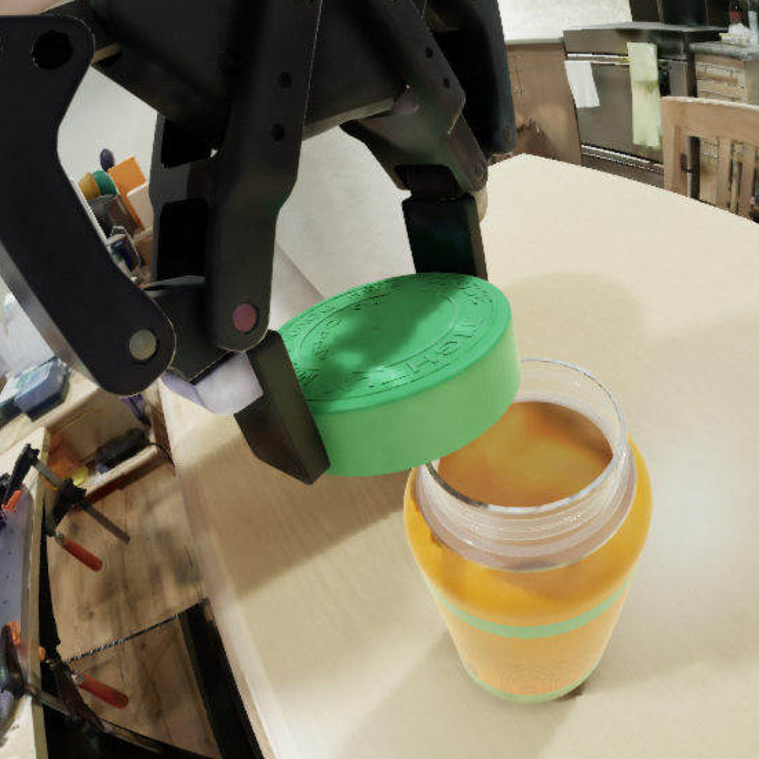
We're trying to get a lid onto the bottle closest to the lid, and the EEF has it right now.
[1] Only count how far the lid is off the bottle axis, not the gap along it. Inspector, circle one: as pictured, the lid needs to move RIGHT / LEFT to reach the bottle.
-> Right
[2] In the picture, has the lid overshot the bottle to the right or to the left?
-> It has overshot to the left.
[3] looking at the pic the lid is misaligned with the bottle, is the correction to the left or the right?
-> to the right
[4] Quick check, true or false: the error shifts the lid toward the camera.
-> False
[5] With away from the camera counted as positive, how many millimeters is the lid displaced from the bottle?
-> 5 mm
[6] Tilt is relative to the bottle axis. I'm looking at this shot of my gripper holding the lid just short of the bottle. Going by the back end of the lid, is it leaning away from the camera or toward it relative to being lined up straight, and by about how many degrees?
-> Away from the camera, 8°
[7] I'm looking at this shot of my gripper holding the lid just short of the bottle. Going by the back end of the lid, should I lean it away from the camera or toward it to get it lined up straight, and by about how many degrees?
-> Toward the camera, 8°
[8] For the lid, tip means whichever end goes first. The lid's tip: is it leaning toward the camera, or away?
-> toward
